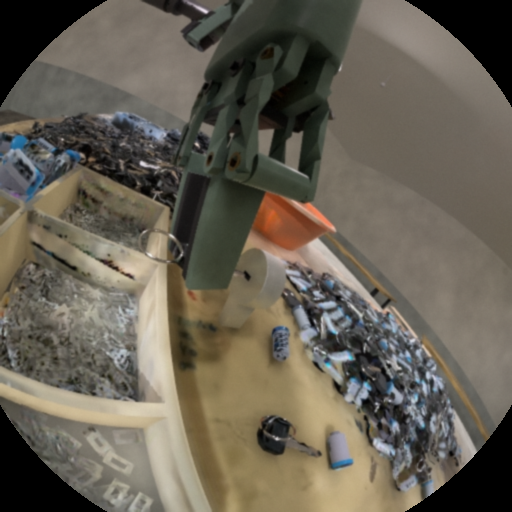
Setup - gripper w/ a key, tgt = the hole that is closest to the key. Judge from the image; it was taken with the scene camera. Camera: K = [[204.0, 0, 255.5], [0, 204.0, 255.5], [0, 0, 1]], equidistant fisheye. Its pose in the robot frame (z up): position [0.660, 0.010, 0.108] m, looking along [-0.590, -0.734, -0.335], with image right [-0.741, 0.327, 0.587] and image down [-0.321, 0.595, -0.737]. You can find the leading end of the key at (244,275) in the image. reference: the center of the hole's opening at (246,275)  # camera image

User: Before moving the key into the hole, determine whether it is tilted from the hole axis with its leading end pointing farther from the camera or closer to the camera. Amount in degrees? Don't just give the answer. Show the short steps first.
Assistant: Leading end at (244,275)
50 mm back along its center line: (183,256)
If it were straight, that would be at (178,251)
The difference has a component of 4.6 px closer to the camera
At about 0.49 px/mm, that's 4.6 / 0.49 = 9.4 mm
Its back end leans asin(9.4 / 50) = 11° that way, so its leading end points farther from the camera
Final answer: farther, 11 deg
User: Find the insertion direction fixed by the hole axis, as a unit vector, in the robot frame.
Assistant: [-1.00, 0.00, 0.00]
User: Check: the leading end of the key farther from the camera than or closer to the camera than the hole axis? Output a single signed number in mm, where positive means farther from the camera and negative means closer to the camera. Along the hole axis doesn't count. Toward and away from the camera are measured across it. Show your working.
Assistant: Leading end at (244,275), hole at (246,275)
Gap along the axis ≈ 3.1 mm
Pushed straight in, it lands at (247,276)
Its miss has a component of 1.2 px closer to the camera
Scale that way ≈ 0.82 px/mm
Offset = 1.2 / 0.82 = 1.5 mm
Final answer: -1.5
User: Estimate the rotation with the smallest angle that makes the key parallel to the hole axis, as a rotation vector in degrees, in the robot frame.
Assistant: [0, 4, -10]
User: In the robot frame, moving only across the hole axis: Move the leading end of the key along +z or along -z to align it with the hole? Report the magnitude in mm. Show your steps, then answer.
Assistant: Move down in the image ≈ -0.4 mm, along [0.00, 0.53, -0.85]
Move farther from the camera ≈ 1.5 mm, along [0.00, -0.85, -0.53]
z: -0.4 × -0.85 + 1.5 × -0.53 = -0.5 mm
Final answer: -z, 0.5 mm
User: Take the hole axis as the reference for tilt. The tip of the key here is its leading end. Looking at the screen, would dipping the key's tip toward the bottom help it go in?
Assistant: Yes
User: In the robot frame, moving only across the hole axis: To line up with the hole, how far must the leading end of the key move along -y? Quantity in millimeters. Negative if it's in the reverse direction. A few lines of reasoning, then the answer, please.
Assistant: Move down in the image ≈ -0.4 mm, along [0.00, 0.53, -0.85]
Move farther from the camera ≈ 1.5 mm, along [0.00, -0.85, -0.53]
y: -0.4 × 0.53 + 1.5 × -0.85 = -1.5 mm
Final answer: 1.5
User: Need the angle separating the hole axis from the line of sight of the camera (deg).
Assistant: 54 deg
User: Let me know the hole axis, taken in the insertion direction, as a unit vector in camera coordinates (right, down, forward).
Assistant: [0.74, 0.32, 0.59]
